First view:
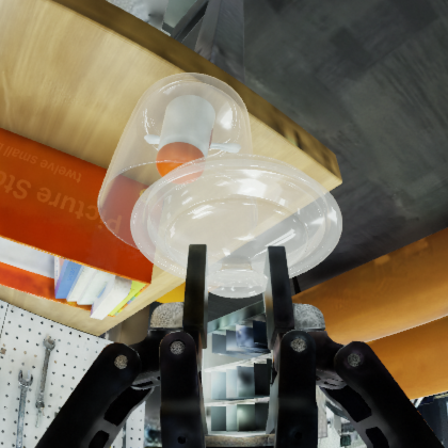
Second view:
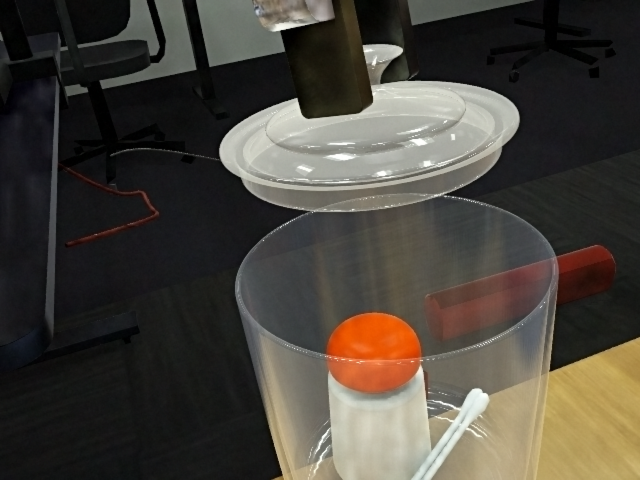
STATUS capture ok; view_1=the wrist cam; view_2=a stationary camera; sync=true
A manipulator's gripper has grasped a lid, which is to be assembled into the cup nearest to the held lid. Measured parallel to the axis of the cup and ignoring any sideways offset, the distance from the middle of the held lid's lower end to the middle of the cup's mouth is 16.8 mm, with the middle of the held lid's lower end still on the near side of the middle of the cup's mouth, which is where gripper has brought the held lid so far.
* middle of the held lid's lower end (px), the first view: [236, 220]
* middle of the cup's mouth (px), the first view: [176, 219]
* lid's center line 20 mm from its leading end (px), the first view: [236, 258]
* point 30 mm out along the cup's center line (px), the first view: [170, 267]
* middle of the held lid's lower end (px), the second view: [368, 156]
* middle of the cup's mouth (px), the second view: [390, 260]
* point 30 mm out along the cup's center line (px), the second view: [383, 162]
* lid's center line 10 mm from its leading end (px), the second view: [365, 126]
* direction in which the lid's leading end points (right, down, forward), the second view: [0.14, 0.88, 0.46]
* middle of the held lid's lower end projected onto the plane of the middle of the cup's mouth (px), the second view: [372, 202]
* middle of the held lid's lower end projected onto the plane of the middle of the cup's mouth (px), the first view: [236, 193]
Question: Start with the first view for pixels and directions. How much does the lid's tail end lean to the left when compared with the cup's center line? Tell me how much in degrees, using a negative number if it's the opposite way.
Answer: 0
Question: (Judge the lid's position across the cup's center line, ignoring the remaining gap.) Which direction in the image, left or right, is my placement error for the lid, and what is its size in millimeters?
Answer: Right, 30.0 mm
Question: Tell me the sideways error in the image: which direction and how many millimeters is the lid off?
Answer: Right, 30.0 mm
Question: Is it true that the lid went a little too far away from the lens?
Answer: No
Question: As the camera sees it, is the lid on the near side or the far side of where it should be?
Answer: the near side
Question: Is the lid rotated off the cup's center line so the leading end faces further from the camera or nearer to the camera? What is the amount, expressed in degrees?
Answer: 1° further
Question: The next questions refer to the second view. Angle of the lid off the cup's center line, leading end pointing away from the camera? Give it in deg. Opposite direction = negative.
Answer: -1
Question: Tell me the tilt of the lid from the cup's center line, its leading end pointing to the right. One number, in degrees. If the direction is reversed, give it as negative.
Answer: +1
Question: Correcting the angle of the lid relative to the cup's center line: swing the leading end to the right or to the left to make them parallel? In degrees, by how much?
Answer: 1° left
